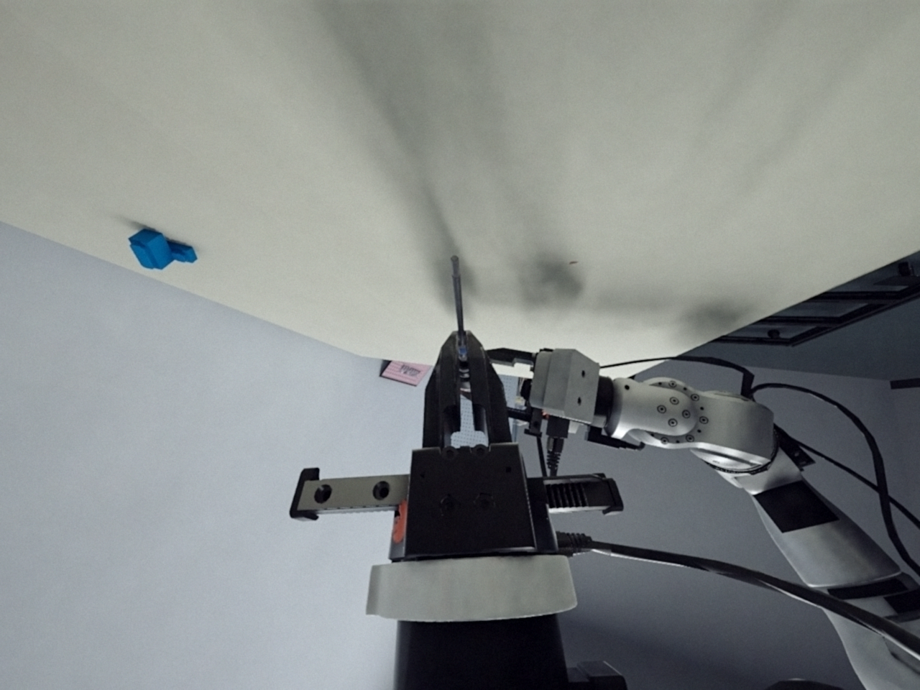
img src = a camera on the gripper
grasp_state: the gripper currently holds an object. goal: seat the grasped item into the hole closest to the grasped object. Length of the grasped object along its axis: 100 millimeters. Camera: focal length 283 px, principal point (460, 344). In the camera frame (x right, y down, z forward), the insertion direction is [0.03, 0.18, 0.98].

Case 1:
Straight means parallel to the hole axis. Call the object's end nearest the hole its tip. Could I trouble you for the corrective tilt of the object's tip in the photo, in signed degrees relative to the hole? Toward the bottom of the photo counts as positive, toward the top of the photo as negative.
-13°
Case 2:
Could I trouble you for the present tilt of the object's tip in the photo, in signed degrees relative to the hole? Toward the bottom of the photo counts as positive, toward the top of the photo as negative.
+13°
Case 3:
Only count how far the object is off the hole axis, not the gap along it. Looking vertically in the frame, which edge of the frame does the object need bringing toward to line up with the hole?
The bottom edge
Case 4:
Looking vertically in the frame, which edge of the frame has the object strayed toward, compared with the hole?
The top edge
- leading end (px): (463, 356)
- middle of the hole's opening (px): (464, 363)
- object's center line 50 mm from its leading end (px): (460, 322)
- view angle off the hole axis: 7 degrees
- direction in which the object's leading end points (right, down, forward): [0.04, 0.39, 0.92]
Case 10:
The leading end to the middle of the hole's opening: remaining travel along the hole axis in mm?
Unclear from nearly end-on: roughly 0 to 20 mm. A side view would help.
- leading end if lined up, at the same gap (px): (463, 362)
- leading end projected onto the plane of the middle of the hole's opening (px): (463, 356)
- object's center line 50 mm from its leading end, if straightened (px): (461, 342)
